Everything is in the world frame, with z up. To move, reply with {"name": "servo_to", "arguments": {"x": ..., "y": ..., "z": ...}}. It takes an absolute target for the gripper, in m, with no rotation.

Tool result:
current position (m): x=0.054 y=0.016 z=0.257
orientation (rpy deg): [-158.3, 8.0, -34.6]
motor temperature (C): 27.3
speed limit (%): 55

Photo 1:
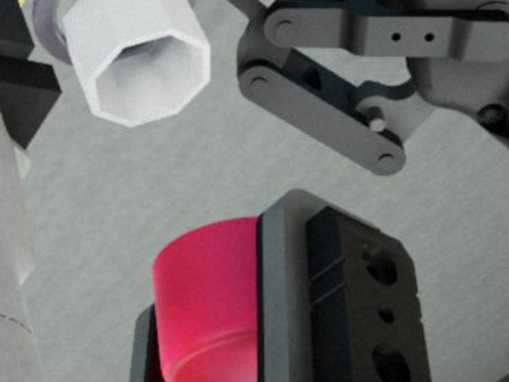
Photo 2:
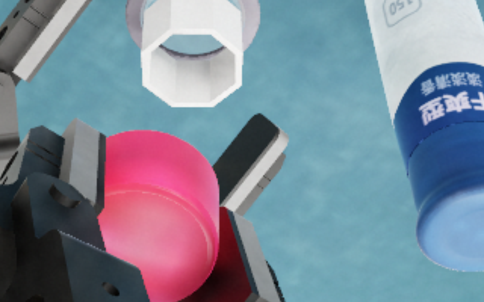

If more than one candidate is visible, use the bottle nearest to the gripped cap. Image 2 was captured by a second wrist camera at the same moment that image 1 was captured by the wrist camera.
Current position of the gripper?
x=0.054 y=0.016 z=0.257
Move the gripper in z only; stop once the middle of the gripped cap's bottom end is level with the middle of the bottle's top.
{"name": "servo_to", "arguments": {"x": 0.054, "y": 0.016, "z": 0.221}}
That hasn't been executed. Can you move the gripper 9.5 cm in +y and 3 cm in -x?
{"name": "servo_to", "arguments": {"x": 0.024, "y": 0.111, "z": 0.257}}
